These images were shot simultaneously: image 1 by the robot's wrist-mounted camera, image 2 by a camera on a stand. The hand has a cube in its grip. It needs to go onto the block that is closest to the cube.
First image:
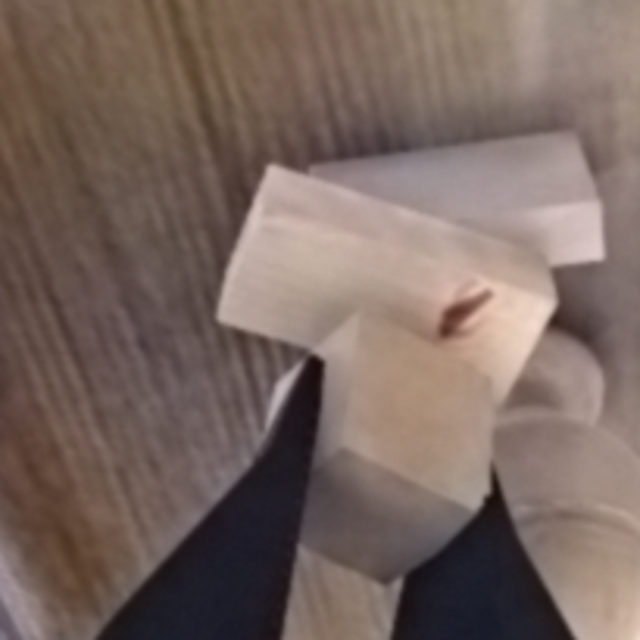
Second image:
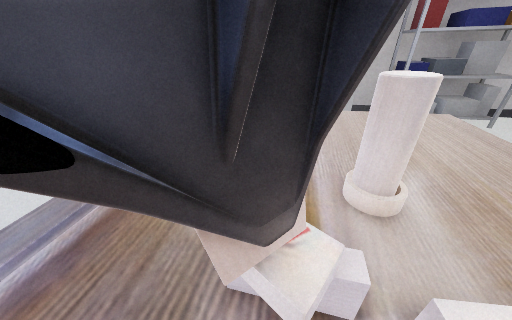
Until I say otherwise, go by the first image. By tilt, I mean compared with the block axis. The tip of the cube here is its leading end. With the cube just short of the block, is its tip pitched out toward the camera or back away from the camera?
Out toward the camera
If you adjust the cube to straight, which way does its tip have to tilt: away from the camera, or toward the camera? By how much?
Away from the camera, 6.2 degrees
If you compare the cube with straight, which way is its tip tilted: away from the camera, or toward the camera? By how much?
Toward the camera, 6.2 degrees
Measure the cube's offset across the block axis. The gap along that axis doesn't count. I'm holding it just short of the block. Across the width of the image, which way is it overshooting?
To the left.
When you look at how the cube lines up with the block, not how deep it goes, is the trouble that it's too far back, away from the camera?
Yes
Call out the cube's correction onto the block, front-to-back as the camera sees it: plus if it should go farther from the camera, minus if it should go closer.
-9.3 mm
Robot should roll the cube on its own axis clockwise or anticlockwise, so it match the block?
anticlockwise
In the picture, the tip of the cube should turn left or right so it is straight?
left
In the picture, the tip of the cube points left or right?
right
